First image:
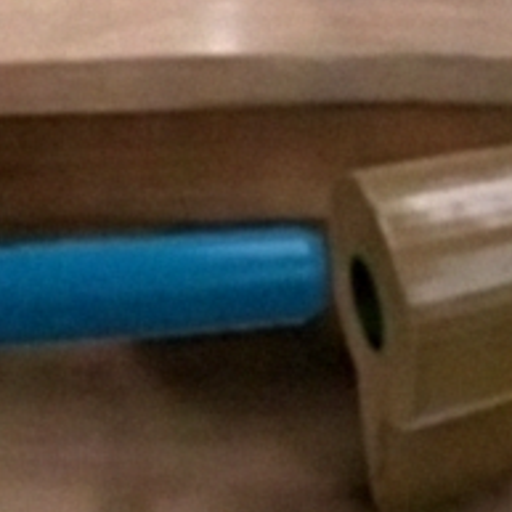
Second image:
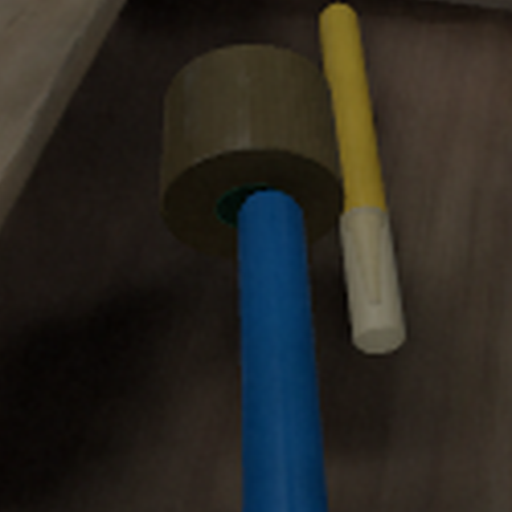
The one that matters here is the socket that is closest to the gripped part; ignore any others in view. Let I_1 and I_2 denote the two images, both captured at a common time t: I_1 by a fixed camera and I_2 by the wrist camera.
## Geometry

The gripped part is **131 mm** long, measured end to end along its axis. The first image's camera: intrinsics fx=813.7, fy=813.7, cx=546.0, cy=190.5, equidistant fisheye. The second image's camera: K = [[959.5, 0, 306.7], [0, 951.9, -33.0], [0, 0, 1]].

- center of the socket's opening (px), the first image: (365, 303)
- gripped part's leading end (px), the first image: (320, 271)
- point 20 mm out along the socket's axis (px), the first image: (256, 327)
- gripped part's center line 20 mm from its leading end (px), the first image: (198, 281)
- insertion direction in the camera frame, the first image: [0.86, -0.17, 0.48]
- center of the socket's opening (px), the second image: (253, 207)
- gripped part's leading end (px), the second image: (269, 207)
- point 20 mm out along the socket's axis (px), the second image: (256, 277)
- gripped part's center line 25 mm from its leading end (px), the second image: (273, 292)
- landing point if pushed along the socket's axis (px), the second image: (267, 176)
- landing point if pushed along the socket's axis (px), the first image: (373, 260)
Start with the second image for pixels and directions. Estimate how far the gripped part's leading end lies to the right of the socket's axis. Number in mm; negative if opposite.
4
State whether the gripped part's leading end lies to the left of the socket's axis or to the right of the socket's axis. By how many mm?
right, 4 mm
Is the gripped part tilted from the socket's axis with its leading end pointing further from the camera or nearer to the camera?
further
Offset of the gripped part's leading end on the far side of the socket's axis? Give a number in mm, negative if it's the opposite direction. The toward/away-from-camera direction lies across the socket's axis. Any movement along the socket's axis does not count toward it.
-12
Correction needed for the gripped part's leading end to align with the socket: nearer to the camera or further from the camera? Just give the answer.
further
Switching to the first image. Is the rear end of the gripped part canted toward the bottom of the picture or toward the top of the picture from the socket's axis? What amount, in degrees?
up, 6°
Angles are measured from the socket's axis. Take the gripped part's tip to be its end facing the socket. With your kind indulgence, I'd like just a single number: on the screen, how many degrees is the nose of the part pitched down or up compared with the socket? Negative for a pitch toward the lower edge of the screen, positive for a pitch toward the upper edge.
-6°
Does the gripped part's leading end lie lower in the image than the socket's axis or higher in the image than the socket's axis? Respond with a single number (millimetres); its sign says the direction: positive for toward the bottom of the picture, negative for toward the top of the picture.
-7
